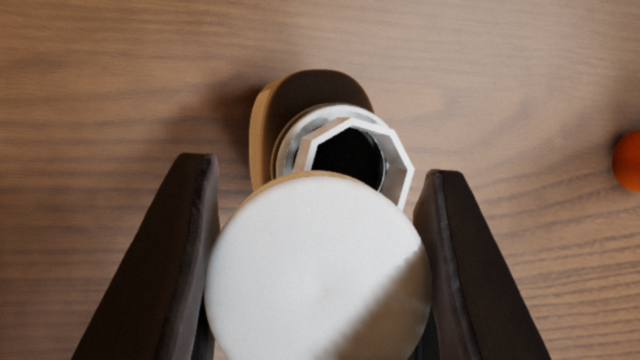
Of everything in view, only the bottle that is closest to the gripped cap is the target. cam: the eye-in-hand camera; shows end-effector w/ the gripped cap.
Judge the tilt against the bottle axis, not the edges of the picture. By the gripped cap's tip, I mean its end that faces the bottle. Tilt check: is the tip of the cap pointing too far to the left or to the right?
right
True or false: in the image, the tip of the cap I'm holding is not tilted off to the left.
True
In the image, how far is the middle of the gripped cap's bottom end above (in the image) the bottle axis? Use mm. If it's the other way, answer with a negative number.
-10
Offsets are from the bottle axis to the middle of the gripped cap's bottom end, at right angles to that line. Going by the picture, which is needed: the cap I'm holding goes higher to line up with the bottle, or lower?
higher
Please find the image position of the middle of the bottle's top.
[358, 177]
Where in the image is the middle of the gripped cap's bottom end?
[315, 267]
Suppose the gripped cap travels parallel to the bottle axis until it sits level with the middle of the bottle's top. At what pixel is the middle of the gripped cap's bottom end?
[288, 229]
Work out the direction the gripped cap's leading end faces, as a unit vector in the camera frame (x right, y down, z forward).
[-0.04, -0.03, 1.00]
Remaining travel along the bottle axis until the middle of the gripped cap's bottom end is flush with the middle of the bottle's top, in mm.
29 mm
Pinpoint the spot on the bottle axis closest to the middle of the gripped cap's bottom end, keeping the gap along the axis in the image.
[406, 197]
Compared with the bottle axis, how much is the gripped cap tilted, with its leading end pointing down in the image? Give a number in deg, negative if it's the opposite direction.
5
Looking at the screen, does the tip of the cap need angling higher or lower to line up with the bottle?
Higher
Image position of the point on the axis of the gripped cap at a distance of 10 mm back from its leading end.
[317, 281]
